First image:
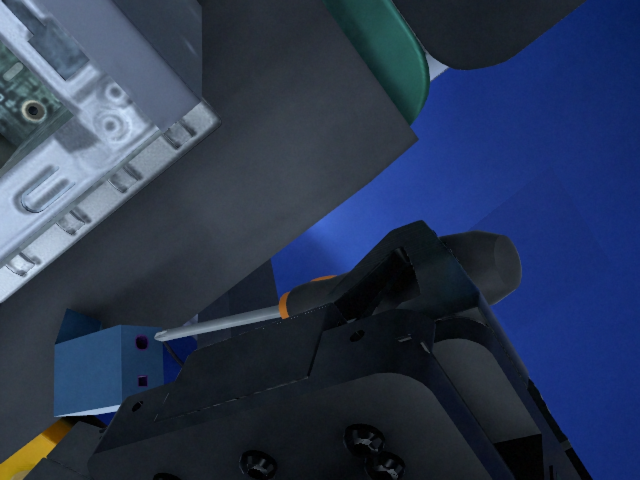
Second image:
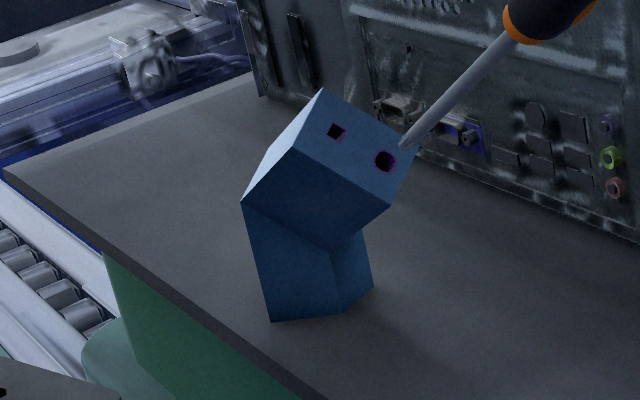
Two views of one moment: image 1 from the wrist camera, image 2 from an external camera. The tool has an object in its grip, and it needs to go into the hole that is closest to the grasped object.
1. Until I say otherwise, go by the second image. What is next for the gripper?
Shift the object 0.6 mm left. Then push it straight in.
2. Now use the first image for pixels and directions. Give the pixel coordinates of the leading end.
(155, 337)
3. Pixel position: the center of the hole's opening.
(141, 342)
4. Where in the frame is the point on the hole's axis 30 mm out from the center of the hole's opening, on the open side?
(185, 330)
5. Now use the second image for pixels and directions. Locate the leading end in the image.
(401, 148)
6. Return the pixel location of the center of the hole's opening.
(385, 161)
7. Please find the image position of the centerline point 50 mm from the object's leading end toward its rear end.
(472, 76)
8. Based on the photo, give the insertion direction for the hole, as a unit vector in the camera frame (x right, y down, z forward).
[-0.32, 0.28, 0.91]
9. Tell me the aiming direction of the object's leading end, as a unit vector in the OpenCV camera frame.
[-0.29, 0.32, 0.90]
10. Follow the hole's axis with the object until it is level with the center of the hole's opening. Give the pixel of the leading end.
(387, 160)
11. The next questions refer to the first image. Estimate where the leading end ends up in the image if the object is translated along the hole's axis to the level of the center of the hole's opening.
(140, 341)
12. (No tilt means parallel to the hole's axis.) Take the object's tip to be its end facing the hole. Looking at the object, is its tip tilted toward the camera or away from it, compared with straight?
away
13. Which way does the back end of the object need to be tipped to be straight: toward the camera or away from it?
The back end needs to be tipped away from the camera.
